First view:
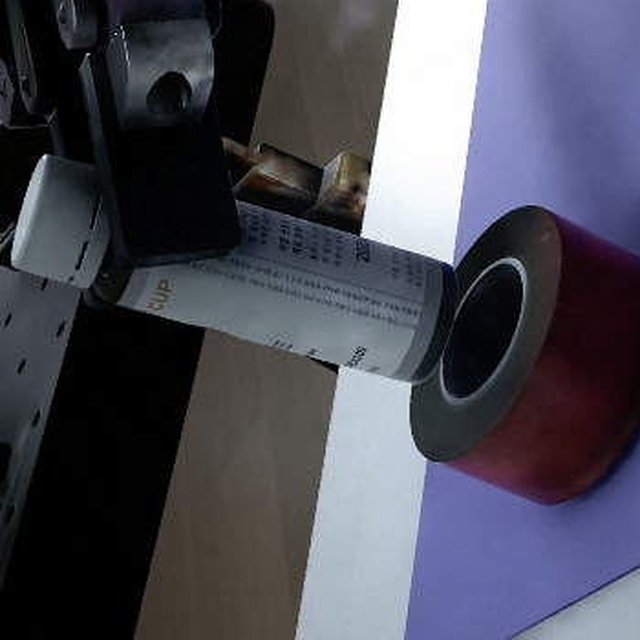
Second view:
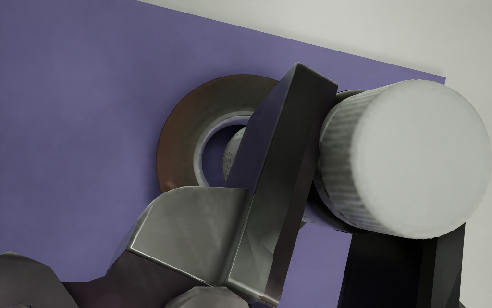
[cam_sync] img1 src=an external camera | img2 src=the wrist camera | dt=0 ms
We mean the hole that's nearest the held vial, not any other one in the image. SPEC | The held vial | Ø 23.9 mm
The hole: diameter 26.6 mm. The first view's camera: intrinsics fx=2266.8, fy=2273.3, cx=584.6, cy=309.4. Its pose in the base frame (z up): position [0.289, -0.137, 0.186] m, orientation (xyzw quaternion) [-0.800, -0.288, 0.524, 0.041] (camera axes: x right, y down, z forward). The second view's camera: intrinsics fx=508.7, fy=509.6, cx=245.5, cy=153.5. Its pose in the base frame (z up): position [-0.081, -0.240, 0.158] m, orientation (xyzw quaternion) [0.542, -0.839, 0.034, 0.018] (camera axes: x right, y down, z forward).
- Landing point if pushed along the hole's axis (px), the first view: (469, 339)
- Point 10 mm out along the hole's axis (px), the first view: (437, 311)
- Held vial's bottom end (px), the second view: (262, 165)
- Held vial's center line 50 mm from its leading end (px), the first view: (180, 253)
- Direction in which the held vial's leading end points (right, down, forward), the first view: [0.90, 0.26, 0.34]
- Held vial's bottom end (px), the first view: (437, 325)
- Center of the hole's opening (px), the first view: (482, 330)
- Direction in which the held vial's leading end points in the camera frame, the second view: [-0.24, 0.03, 0.97]
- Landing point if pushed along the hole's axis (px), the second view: (259, 165)
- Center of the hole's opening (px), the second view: (244, 161)
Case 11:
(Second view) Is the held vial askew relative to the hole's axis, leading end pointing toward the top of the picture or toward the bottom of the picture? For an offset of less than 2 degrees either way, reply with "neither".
neither
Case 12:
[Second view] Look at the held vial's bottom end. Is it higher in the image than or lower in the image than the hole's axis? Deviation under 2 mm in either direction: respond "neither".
neither
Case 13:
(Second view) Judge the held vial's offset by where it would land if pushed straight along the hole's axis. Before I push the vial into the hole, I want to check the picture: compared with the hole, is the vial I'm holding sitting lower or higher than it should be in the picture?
lower
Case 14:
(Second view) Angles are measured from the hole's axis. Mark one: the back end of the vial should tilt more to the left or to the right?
left
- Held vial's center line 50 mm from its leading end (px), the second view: (336, 162)
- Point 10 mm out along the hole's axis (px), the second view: (246, 160)
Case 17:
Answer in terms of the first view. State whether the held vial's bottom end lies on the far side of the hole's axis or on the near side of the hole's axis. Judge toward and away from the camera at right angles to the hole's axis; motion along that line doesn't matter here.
Far side
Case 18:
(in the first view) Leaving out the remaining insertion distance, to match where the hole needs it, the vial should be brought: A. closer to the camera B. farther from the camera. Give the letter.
A
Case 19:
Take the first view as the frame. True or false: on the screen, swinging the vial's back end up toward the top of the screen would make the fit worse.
False
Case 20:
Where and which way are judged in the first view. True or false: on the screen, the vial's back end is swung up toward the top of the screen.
False
